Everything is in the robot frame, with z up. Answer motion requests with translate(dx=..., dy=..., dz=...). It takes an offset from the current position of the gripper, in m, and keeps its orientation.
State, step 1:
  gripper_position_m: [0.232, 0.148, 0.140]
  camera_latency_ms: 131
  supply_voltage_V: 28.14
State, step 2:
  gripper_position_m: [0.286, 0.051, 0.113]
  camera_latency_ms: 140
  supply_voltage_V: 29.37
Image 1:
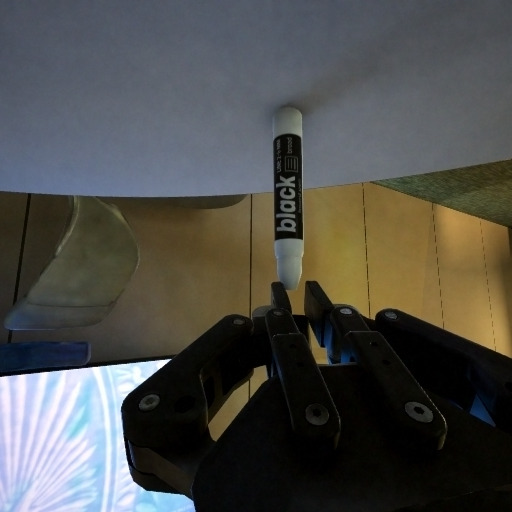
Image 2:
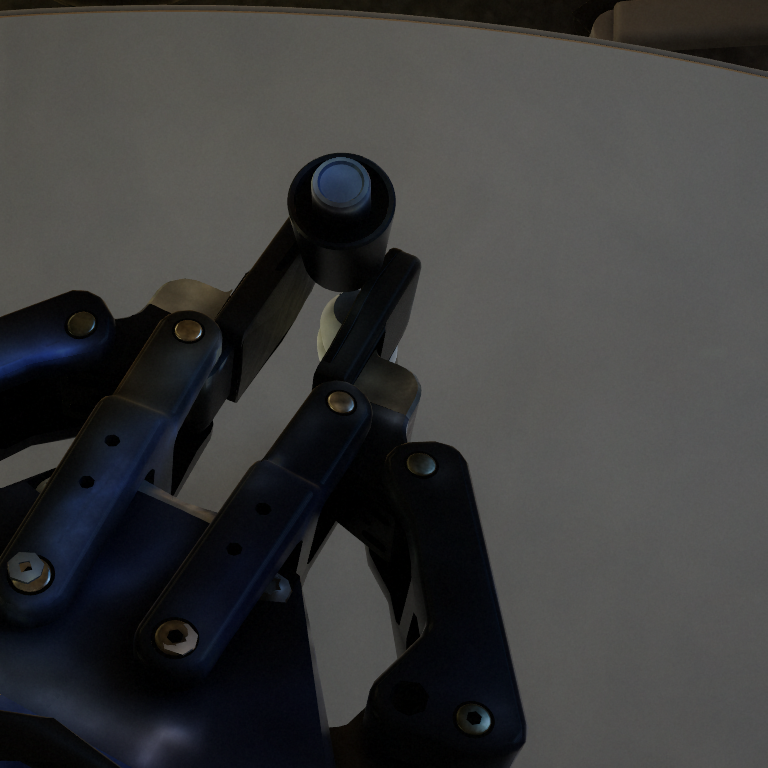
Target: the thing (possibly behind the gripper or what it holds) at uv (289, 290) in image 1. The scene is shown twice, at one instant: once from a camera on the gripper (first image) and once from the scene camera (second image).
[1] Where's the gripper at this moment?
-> [0.286, 0.051, 0.113]
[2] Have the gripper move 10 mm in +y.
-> translate(dx=0.000, dy=0.010, dz=0.000)
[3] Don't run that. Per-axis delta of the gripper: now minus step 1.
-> [0.054, -0.097, -0.027]
